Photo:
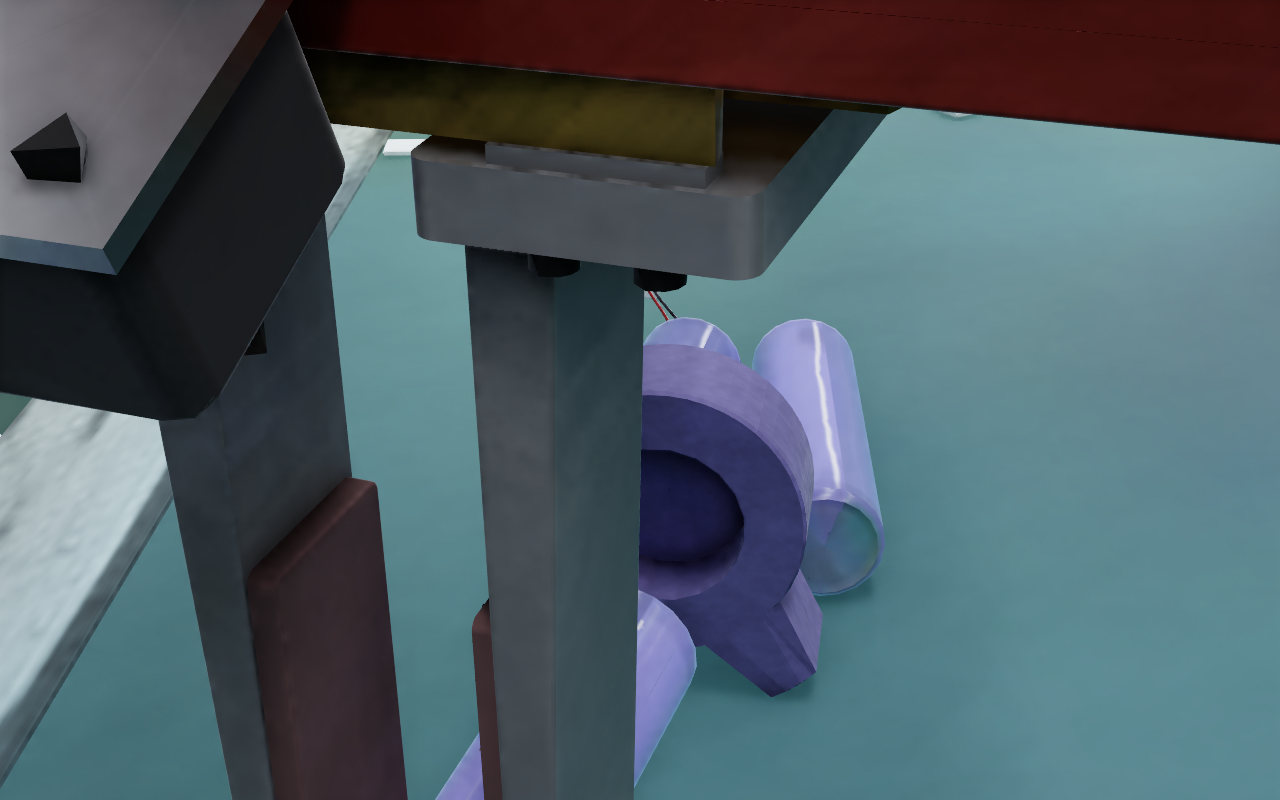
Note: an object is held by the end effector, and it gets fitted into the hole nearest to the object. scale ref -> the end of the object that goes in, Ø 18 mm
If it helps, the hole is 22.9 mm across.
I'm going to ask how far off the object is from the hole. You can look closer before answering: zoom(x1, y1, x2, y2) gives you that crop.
zoom(440, 320, 880, 760)
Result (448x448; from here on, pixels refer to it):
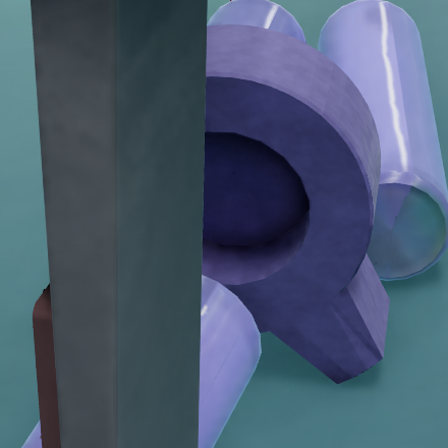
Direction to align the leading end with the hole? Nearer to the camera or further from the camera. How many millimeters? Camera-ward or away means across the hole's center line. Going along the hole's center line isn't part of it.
0.4 mm nearer
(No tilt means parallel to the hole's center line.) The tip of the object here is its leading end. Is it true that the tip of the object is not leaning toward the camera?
No
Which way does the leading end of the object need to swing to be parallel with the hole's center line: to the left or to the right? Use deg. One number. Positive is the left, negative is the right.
10.7
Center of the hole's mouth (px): (223,209)
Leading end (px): (192,324)
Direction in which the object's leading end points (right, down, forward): [0.36, -0.52, 0.78]
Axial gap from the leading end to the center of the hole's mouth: 27.7 mm
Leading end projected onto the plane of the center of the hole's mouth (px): (224,212)
